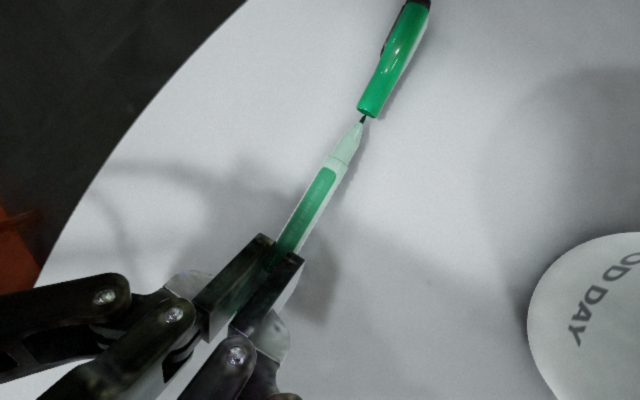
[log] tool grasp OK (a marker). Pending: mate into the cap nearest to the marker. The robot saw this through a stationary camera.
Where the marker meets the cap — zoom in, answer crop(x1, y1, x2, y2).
crop(310, 80, 410, 180)
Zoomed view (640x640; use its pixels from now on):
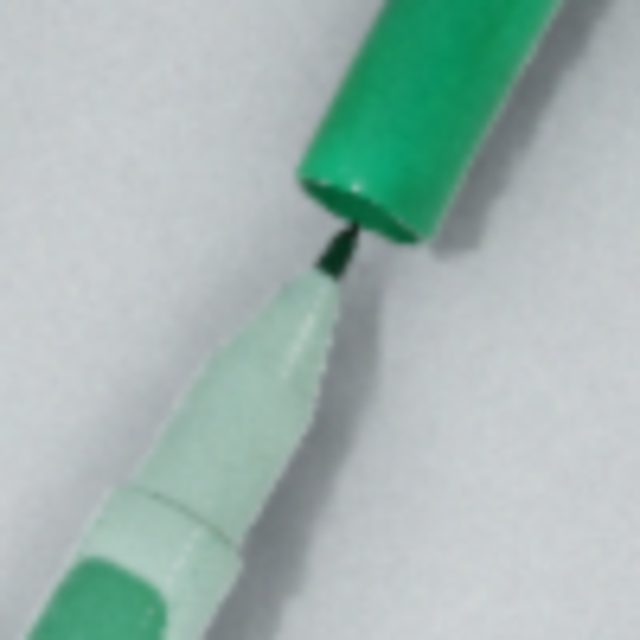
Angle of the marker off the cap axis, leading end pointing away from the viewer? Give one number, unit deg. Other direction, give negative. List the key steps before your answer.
If it were straight, the marker would be seen about 80° from end-on
It's seen about 66° from end-on
Its back end leans 80 - 66 = 14° toward the viewer, so its leading end points away from the viewer
Final answer: 14
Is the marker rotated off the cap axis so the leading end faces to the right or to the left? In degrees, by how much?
Right, 4°
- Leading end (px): [359, 219]
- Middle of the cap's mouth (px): [359, 212]
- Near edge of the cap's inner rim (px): [365, 201]
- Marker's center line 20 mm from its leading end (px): [212, 466]
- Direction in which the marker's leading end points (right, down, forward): [0.51, -0.85, 0.12]
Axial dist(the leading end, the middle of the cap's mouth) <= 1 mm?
Yes
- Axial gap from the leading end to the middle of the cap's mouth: 0.3 mm
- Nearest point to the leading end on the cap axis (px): [357, 216]
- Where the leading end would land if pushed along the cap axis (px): [361, 215]
